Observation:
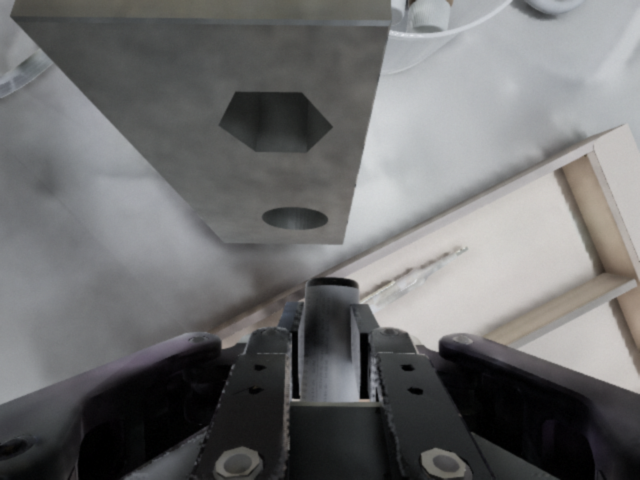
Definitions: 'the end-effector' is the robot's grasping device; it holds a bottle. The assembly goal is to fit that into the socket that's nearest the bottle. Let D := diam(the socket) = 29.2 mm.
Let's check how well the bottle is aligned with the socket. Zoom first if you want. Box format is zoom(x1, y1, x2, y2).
zoom(170, 110, 490, 430)
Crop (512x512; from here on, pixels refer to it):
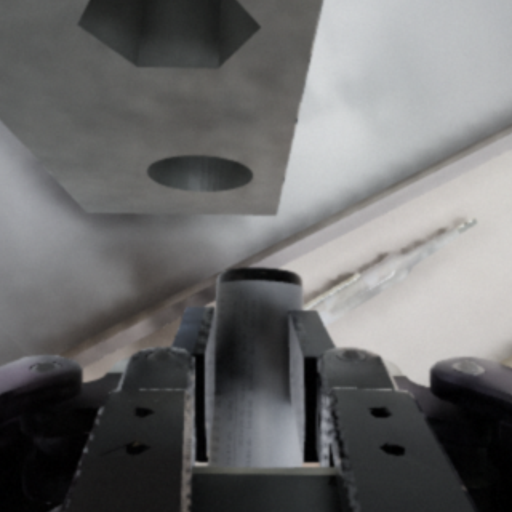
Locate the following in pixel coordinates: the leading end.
(260, 273)
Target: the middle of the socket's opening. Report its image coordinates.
(200, 175)
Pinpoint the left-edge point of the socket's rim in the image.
(147, 173)
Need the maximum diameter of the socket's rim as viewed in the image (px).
107
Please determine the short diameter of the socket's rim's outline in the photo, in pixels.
36
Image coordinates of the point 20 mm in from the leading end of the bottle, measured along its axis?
(258, 348)
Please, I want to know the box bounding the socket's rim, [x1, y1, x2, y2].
[146, 155, 253, 191]
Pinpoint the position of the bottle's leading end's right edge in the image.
(302, 275)
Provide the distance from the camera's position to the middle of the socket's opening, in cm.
15.7 cm
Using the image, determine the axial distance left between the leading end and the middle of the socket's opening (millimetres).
25.8
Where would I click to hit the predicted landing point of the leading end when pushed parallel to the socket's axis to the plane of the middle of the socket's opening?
(260, 185)
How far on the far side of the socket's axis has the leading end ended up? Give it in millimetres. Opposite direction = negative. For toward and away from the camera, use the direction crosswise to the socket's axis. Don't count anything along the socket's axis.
7.5
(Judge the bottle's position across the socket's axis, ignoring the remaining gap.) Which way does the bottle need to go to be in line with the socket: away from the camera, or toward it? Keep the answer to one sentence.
It needs to go toward the camera.
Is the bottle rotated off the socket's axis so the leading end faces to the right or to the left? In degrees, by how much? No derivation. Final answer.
1.0 degrees right
